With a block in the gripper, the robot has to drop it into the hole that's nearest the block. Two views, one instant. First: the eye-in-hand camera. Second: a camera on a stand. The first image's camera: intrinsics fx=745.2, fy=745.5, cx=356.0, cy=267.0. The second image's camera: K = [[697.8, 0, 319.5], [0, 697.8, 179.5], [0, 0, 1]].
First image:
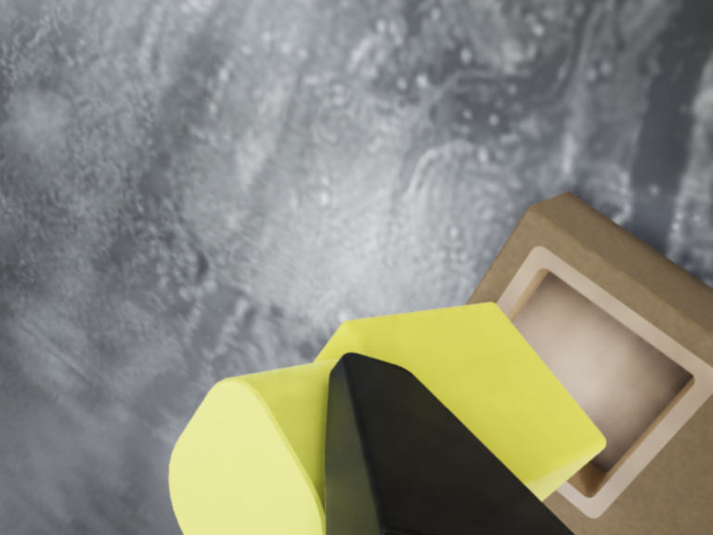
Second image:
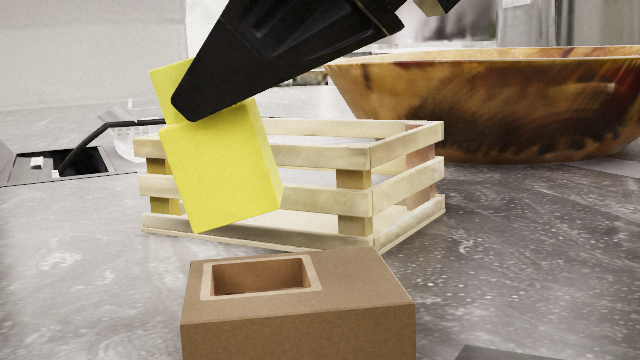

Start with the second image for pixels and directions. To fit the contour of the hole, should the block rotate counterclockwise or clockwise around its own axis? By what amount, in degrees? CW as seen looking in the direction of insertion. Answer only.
Counterclockwise, 7°
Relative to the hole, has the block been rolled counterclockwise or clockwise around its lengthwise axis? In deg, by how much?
Clockwise, 7°
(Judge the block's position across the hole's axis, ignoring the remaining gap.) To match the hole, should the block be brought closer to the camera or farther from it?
Farther
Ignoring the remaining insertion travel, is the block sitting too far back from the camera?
No.
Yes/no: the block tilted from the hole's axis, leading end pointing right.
Yes
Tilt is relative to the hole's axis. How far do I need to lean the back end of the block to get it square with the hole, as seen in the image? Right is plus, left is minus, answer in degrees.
14°
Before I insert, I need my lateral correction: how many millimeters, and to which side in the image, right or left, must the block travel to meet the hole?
5.1 mm, right
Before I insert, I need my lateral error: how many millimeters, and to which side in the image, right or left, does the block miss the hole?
5.1 mm, left
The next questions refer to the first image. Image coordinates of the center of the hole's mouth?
(566, 384)
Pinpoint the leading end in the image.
(493, 421)
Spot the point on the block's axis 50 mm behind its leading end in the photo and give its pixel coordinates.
(282, 489)
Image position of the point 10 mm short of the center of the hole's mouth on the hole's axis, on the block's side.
(550, 401)
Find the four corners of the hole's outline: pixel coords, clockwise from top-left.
(541, 264), (698, 379), (590, 501), (456, 389)
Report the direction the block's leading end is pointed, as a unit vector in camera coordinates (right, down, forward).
[0.70, -0.04, 0.72]
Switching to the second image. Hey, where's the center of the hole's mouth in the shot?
(259, 275)
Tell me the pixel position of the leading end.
(241, 210)
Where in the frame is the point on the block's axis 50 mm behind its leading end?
(196, 79)
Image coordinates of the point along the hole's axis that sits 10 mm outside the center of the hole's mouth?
(257, 250)
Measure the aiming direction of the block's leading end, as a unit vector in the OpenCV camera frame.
[0.29, 0.93, 0.21]
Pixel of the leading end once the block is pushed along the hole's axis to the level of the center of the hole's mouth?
(245, 278)
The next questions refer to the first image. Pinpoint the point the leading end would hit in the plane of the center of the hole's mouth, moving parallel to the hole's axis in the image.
(541, 375)
